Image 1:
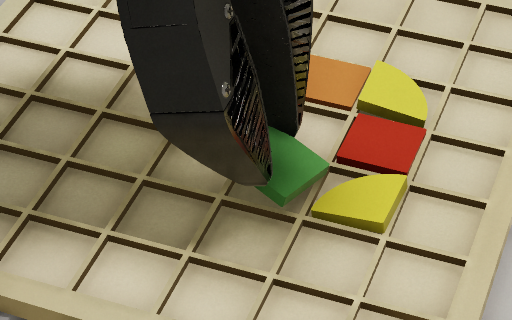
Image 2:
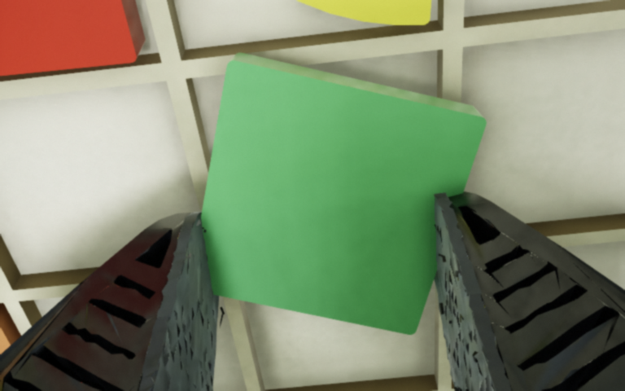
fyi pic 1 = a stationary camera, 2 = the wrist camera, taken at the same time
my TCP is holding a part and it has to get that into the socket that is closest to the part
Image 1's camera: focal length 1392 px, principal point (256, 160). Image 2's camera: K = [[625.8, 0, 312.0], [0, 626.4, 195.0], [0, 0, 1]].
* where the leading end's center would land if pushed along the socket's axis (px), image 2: (327, 167)
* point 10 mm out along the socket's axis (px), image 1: (274, 158)

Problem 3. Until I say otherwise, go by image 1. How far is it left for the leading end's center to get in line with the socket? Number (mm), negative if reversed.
+0.4
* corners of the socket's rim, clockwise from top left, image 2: (183, 76), (444, 48), (441, 248), (230, 268)
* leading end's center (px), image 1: (276, 168)
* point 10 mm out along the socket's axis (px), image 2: (328, 221)

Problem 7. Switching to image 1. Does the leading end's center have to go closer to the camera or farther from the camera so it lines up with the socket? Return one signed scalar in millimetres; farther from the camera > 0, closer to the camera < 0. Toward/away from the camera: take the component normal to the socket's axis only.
+0.5

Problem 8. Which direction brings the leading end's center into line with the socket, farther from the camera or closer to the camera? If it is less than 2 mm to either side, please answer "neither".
neither

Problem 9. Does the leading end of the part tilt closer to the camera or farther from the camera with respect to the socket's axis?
farther

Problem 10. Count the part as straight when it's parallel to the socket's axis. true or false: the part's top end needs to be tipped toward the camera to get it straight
false
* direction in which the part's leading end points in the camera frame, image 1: [-0.23, 0.70, 0.67]
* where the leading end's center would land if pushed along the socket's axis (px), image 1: (275, 180)

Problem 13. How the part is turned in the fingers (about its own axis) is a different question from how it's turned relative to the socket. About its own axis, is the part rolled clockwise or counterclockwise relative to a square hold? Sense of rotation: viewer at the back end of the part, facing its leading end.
clockwise

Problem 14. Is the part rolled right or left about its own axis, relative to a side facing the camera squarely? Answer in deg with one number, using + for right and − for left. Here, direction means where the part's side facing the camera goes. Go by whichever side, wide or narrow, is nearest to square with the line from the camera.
-26

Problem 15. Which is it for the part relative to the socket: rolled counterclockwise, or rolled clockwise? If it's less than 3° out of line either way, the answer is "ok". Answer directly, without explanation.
clockwise

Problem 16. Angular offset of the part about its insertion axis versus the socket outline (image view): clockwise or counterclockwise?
clockwise
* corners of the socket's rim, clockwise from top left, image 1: (251, 146), (324, 164), (299, 214), (223, 195)
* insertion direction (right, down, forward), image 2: [-0.03, -0.57, 0.82]

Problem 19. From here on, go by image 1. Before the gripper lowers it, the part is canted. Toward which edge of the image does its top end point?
Right

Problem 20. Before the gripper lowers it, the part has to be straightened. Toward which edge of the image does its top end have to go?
Left
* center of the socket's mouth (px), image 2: (325, 171)
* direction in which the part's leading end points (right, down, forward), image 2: [0.02, -0.37, 0.93]
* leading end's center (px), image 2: (329, 192)
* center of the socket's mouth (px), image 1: (274, 179)
